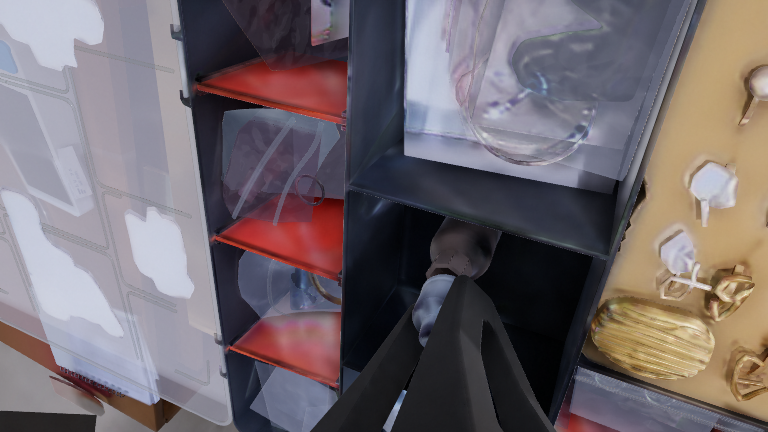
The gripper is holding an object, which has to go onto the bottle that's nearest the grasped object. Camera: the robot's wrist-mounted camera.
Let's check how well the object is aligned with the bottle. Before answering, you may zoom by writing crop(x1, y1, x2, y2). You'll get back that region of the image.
crop(400, 250, 500, 350)
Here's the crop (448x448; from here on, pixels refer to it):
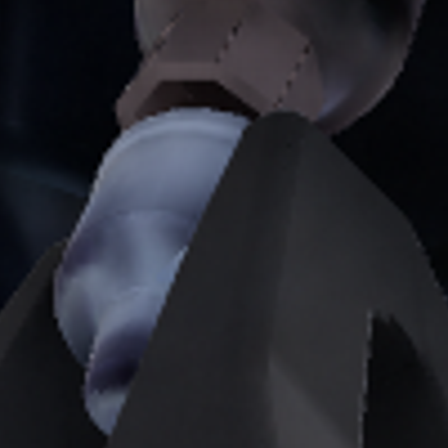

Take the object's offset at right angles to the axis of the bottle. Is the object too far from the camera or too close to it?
Too far from the camera, by 2 mm.

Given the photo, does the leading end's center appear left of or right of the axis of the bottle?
right

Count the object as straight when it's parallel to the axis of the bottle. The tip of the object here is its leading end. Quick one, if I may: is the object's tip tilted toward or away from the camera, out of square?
Away

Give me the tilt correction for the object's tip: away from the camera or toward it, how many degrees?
Toward the camera, 5°
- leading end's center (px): (219, 213)
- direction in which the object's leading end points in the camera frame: [0.35, -0.41, 0.84]
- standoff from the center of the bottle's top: 4 mm
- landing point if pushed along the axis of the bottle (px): (237, 178)
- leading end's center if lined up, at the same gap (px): (182, 170)
